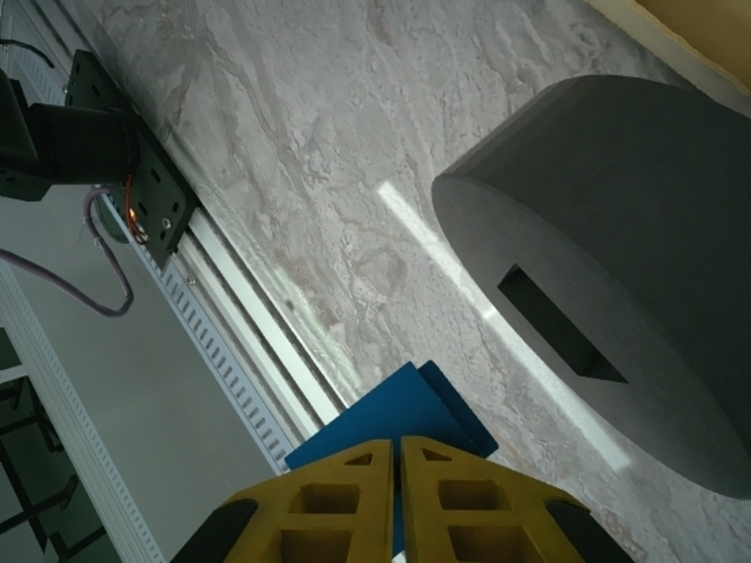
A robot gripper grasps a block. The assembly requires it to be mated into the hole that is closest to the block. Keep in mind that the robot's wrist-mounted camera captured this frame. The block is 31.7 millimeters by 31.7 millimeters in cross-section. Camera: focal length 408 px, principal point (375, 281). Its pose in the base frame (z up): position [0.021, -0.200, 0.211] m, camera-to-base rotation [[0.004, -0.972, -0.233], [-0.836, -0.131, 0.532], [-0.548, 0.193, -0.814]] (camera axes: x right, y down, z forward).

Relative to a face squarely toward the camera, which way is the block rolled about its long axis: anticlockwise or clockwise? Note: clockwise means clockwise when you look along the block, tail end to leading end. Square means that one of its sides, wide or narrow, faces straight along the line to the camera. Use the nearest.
Clockwise
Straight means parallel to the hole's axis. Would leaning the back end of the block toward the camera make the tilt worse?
Yes
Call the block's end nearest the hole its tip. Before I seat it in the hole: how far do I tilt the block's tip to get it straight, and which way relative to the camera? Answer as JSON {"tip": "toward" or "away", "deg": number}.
{"tip": "toward", "deg": 6}
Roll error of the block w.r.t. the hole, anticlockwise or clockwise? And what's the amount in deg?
Anticlockwise, 1°
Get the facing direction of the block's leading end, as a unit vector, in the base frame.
[0.57, -0.55, -0.62]
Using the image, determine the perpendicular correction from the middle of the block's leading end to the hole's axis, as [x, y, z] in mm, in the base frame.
[-0.7, 0.5, -1.3]
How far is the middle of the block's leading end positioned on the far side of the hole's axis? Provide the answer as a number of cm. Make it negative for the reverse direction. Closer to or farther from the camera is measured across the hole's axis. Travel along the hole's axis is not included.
-0.2
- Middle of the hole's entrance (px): (550, 325)
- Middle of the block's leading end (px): (459, 400)
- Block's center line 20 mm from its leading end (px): (401, 446)
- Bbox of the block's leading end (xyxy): [427, 357, 502, 449]
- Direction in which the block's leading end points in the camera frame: [0.80, -0.60, 0.08]
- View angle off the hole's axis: 77°
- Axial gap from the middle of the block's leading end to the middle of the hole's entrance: 3.2 cm
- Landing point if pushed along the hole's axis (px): (551, 325)
